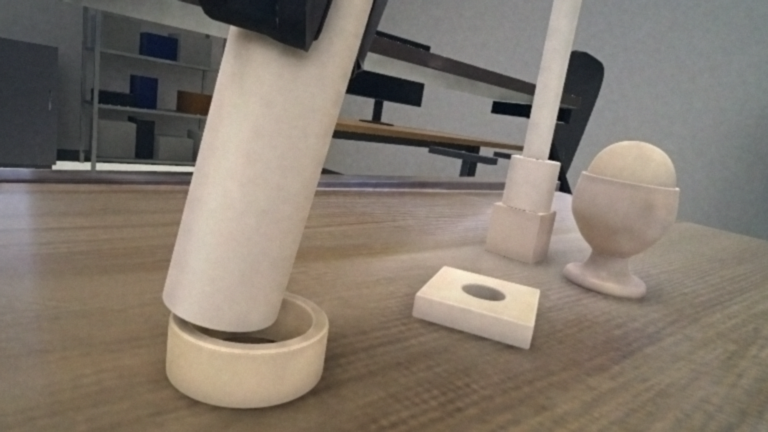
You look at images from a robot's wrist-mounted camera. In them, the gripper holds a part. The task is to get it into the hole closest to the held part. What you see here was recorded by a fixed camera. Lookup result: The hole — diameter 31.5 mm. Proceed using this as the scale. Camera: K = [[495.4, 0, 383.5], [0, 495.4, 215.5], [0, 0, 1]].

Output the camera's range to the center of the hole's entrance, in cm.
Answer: 14.0 cm
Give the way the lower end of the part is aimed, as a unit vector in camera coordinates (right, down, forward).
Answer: [-0.31, 0.93, 0.18]
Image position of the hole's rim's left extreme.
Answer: (187, 310)
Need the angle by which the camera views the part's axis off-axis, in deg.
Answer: 65
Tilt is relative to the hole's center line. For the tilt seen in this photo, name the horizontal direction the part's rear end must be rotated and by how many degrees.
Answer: Left, 9°
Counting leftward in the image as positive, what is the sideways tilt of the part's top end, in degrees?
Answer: -9°
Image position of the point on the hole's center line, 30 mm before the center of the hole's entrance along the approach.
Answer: (264, 204)
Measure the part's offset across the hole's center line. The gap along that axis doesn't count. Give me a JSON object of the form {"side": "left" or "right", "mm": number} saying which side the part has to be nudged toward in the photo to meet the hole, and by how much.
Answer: {"side": "right", "mm": 8}
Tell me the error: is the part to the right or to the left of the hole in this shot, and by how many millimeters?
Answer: To the left, 8 millimeters
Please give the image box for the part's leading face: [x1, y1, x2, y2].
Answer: [162, 280, 276, 332]
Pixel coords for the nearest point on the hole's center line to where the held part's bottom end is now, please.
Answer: (253, 304)
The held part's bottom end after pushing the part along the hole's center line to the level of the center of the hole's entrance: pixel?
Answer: (221, 312)
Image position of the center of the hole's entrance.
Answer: (252, 313)
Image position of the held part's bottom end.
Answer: (221, 304)
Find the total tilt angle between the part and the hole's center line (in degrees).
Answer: 9
